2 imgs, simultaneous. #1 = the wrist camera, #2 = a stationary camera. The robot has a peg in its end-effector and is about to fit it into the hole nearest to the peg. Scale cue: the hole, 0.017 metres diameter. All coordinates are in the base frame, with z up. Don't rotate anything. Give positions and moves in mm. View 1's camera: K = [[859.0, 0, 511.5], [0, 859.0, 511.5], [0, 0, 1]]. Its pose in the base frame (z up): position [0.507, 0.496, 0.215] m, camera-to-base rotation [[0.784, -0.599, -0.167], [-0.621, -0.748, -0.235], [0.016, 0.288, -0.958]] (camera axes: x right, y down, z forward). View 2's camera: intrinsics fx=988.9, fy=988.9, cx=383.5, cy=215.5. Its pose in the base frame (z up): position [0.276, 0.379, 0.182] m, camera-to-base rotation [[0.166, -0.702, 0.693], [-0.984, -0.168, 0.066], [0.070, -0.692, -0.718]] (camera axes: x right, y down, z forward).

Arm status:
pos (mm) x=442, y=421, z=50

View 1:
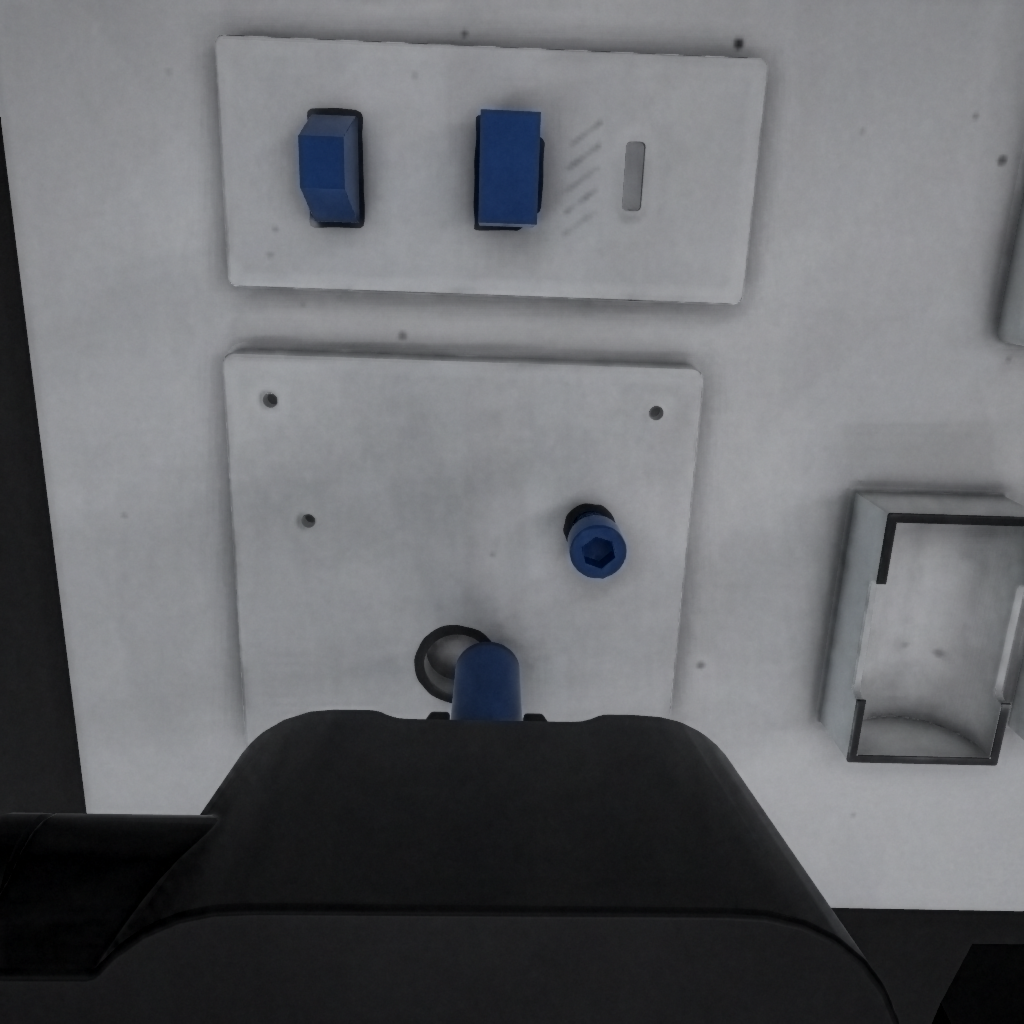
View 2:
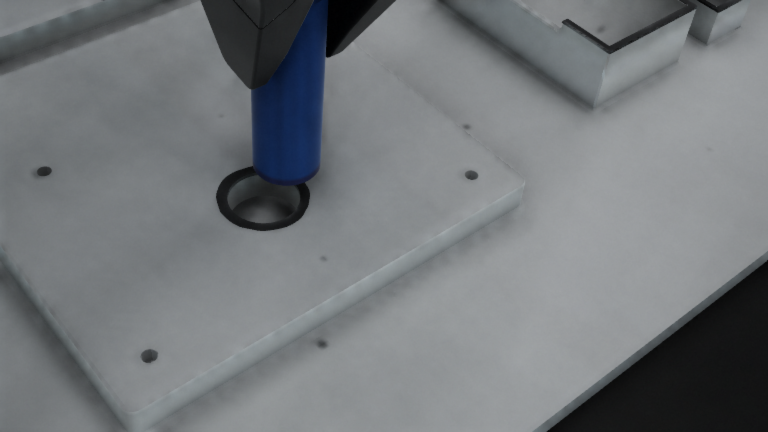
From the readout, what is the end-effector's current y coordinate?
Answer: 421 mm

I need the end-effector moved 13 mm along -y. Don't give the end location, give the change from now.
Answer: x=0, y=-13, z=0

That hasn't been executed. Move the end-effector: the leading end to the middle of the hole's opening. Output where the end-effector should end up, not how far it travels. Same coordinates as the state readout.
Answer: x=435, y=425, z=45
